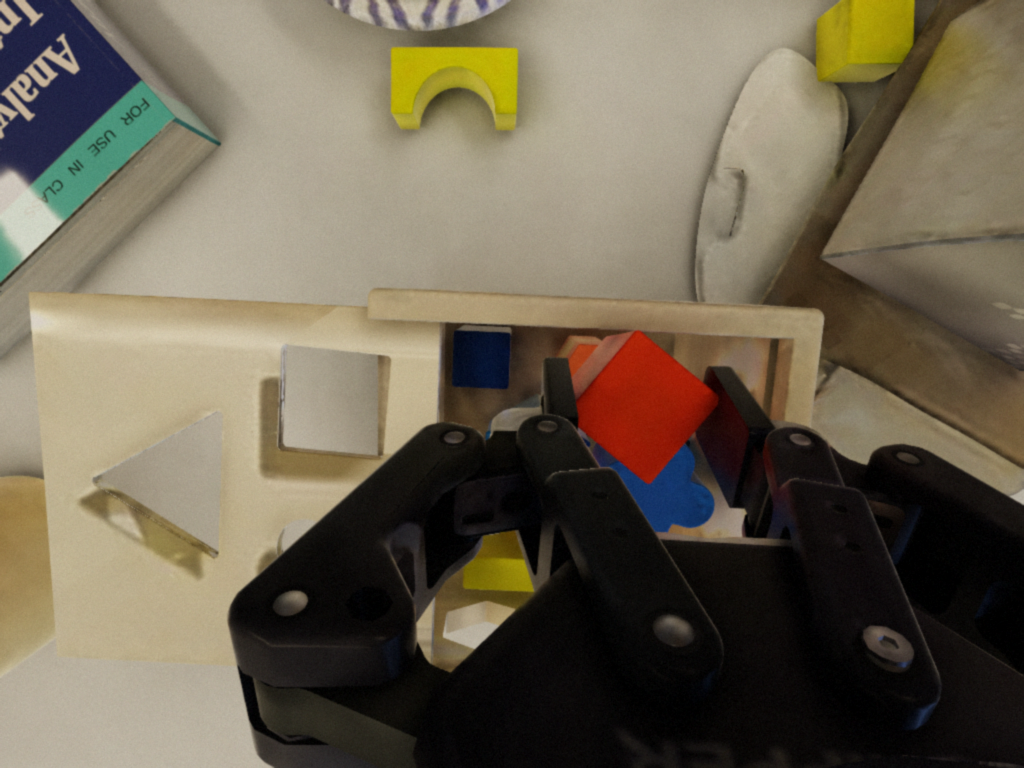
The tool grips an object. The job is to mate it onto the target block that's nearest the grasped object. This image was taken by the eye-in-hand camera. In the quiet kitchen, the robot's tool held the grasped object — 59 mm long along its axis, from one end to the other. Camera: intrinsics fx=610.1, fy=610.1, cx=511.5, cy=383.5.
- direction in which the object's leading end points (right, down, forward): [0.01, -0.05, 1.00]
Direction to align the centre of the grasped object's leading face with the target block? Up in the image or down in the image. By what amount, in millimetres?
0 mm
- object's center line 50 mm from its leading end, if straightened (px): (640, 423)
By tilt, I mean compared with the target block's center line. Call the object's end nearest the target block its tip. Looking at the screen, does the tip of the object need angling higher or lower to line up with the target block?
Higher
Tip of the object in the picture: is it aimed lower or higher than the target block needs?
lower
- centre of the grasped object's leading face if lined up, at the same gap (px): (612, 393)
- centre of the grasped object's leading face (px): (611, 392)
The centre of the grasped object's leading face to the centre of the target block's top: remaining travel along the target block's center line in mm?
Unclear from nearly end-on: probably 48 to 76 mm. A look from the side would settle it.
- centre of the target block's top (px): (593, 372)
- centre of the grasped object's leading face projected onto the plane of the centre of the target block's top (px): (592, 372)
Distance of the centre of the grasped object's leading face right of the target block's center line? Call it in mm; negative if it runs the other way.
0
